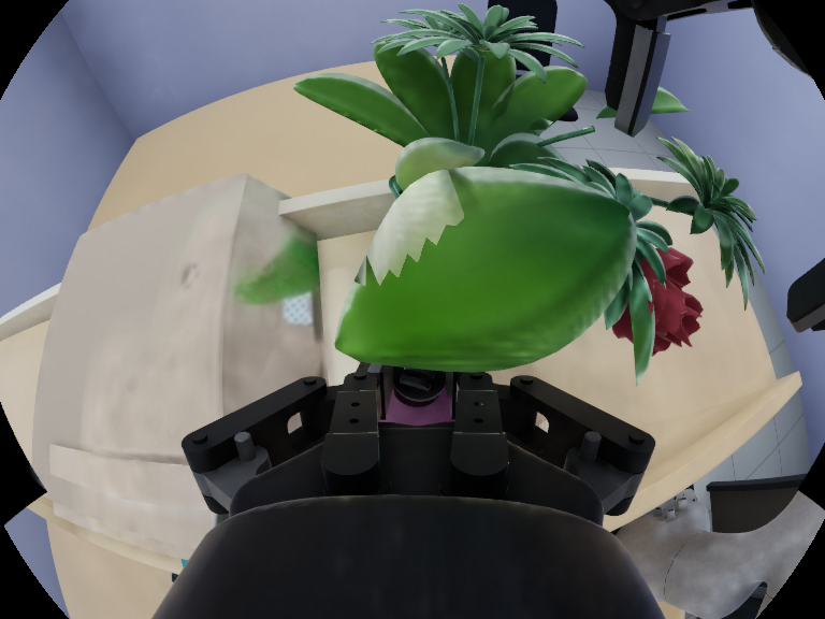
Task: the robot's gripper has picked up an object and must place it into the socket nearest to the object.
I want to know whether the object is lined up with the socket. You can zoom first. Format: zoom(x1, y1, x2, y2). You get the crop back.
zoom(350, 320, 460, 430)
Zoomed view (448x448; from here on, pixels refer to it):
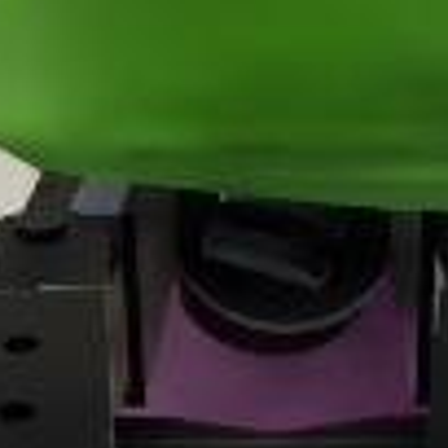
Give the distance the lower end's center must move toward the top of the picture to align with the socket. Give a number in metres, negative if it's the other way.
0.0005
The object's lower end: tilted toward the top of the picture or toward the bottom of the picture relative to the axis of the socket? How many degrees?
down, 1°
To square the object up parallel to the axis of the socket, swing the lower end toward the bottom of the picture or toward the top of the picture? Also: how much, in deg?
up, 1°
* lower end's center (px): [283, 237]
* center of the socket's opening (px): [271, 264]
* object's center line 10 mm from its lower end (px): [282, 219]
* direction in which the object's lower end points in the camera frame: [0.03, 0.43, 0.90]
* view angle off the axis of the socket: 11°
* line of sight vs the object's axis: 13°
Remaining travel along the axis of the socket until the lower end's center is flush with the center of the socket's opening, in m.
Can't tell exactly from nearly end-on: about 0.0170 to 0.0370 m. A side view would help.
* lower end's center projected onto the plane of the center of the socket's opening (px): [283, 267]
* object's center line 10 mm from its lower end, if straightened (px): [282, 220]
